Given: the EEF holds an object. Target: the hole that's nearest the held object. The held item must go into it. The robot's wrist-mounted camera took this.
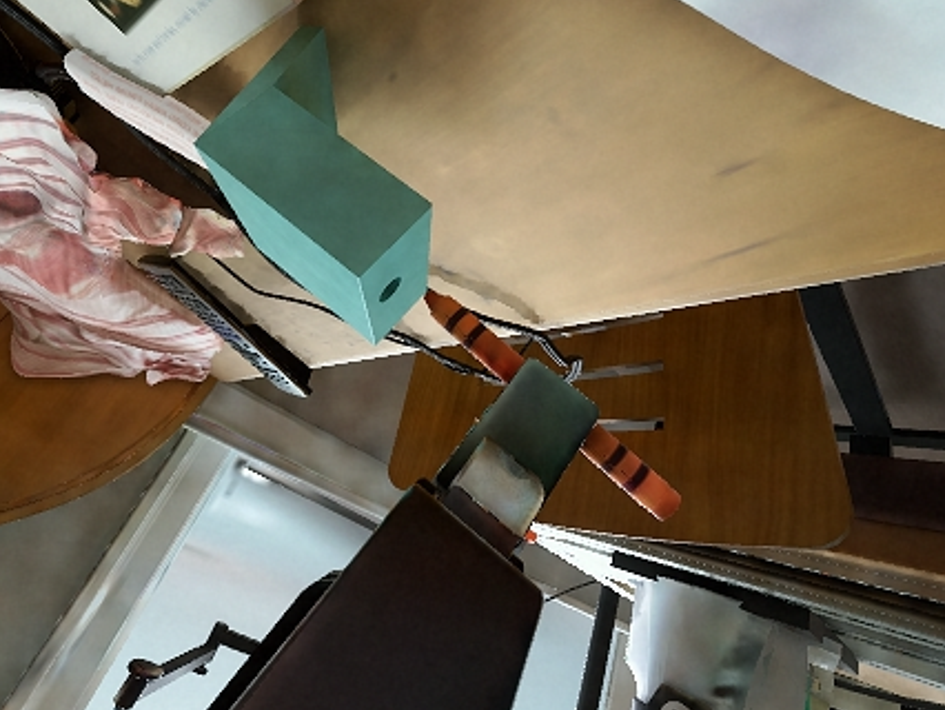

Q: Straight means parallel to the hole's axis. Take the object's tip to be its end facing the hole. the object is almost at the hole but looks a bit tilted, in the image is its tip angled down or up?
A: its tip is angled up.
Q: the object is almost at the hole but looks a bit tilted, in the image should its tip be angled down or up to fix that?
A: its tip should be angled down.
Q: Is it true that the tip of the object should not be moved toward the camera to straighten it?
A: No
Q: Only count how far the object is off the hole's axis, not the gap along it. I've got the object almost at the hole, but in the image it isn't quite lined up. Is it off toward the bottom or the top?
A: top
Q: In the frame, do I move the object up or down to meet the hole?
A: down
